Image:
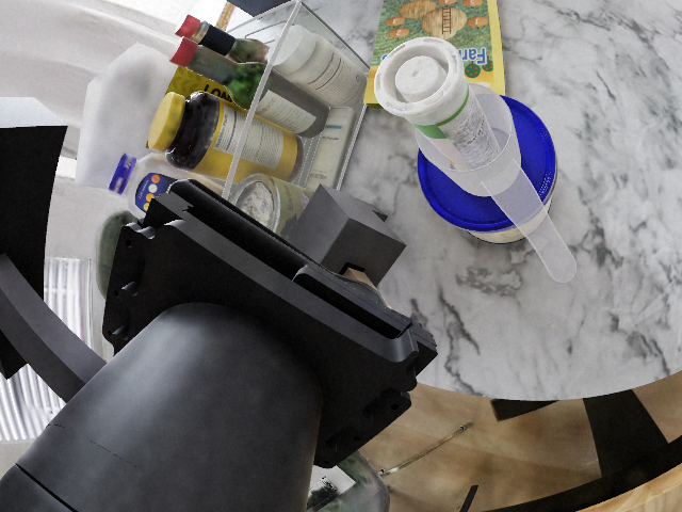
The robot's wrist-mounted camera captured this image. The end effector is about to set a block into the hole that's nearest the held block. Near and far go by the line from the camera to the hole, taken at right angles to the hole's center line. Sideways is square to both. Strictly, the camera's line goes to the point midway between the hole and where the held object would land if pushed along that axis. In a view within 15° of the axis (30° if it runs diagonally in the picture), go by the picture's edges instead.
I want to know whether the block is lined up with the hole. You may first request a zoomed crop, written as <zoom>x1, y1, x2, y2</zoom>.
<zoom>280, 240, 390, 350</zoom>
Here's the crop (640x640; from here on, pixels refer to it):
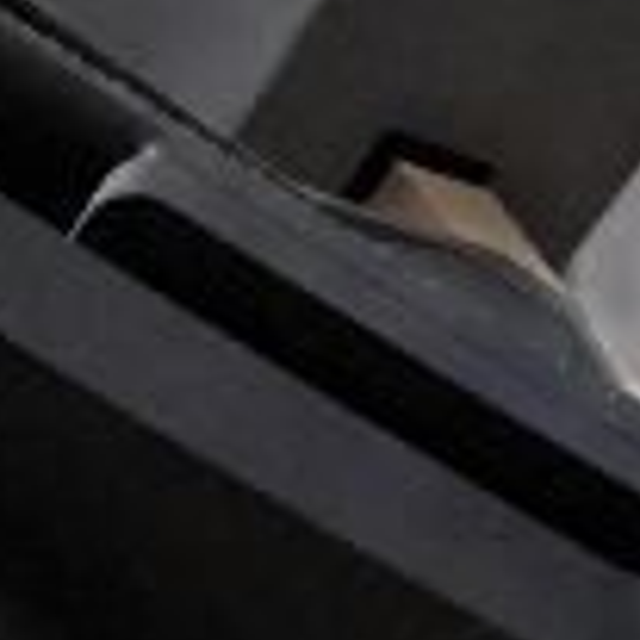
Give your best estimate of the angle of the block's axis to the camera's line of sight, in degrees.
48.3°
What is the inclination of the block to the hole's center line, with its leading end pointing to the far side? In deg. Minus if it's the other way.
-2.9
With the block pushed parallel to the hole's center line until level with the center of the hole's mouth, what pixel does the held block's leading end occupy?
(378, 252)
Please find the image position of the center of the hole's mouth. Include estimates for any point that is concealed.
(378, 240)
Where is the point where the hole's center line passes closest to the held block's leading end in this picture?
(383, 248)
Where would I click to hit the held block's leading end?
(383, 260)
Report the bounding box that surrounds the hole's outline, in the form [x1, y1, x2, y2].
[259, 126, 497, 343]
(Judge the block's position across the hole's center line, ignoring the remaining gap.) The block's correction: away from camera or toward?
Toward the camera.
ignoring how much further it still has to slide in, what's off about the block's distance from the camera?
it's too far
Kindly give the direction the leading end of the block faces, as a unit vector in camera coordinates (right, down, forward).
[-0.40, -0.55, 0.73]
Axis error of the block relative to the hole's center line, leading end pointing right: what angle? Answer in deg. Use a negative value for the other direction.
-2.4
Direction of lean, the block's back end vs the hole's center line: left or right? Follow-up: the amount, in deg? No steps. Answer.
right, 2.4°
